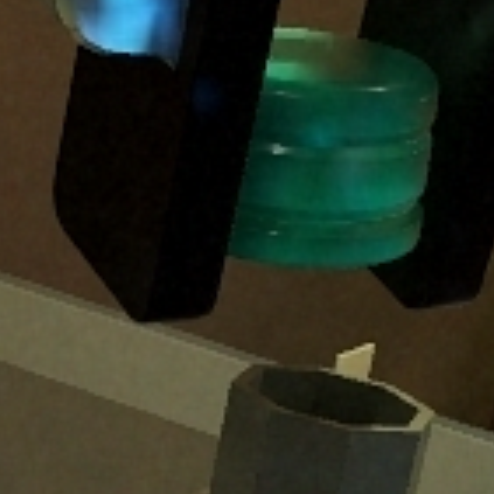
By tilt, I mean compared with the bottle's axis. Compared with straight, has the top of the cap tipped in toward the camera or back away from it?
It has tipped 5 degrees in toward the camera.
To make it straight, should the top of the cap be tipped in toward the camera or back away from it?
It should be tipped 5 degrees back away from the camera.
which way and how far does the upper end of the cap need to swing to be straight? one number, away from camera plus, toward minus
+5°
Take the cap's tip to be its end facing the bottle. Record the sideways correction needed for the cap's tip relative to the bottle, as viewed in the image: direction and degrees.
Left, 4°
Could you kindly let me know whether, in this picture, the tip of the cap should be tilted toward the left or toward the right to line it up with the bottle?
The tip should be tilted toward the left.
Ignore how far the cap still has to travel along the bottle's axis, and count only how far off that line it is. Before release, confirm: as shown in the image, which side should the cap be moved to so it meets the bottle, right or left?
Right
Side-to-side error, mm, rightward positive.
-8.0 mm
